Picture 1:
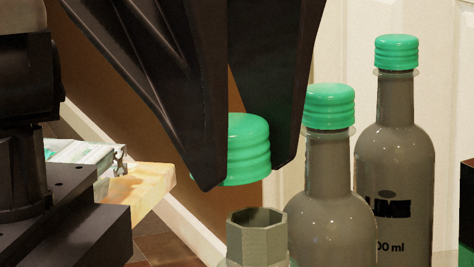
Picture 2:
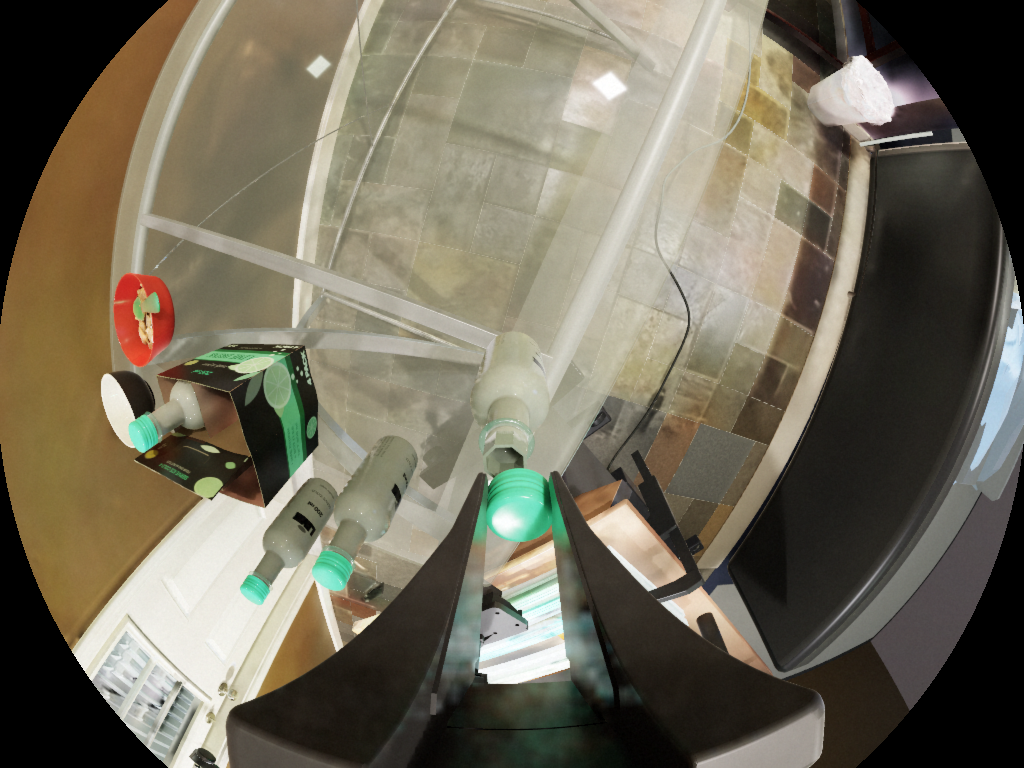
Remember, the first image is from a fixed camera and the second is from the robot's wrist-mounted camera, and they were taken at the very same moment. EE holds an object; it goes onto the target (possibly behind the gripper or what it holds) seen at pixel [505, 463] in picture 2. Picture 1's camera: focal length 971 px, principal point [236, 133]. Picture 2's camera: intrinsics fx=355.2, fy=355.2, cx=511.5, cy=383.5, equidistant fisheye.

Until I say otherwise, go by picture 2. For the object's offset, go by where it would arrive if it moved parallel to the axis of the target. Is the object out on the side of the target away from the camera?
Yes
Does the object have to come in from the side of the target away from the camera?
Yes
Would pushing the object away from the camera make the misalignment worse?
Yes
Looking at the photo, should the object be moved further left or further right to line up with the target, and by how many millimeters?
Further left, 6.5 mm
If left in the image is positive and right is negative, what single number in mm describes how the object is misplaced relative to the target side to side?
-6.5 mm
